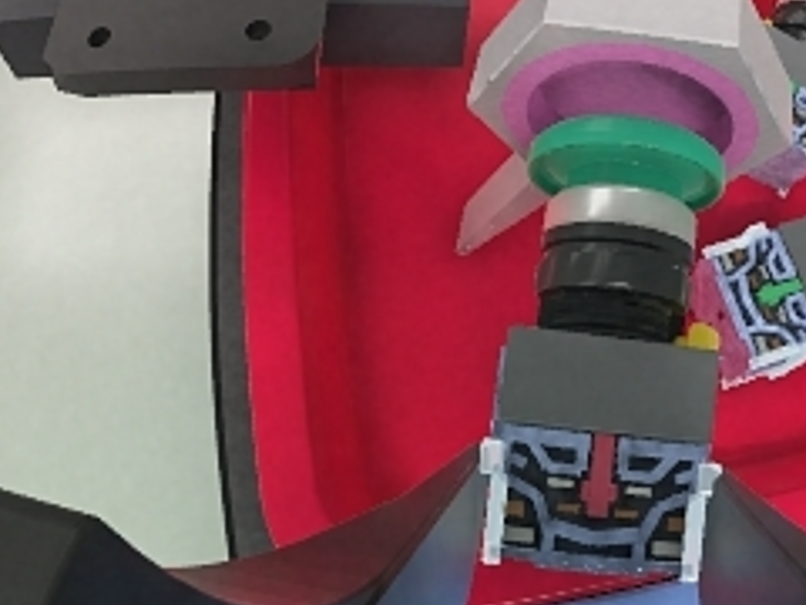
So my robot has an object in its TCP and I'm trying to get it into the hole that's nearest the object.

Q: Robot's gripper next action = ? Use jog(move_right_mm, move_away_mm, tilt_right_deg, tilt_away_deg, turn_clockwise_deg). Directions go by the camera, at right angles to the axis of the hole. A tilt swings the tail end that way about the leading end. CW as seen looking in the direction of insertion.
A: jog(-0.5, -3.3, -1, -8, 0)
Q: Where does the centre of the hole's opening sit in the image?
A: x=629, y=125
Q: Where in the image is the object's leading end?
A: x=628, y=147
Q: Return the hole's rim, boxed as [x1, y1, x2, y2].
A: [526, 60, 733, 178]
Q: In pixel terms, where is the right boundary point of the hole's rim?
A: x=732, y=139
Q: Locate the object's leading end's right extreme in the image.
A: x=716, y=158
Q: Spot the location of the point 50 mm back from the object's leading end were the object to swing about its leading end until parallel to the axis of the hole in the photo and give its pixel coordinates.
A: x=598, y=392
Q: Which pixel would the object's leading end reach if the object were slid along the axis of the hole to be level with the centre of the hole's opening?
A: x=630, y=135
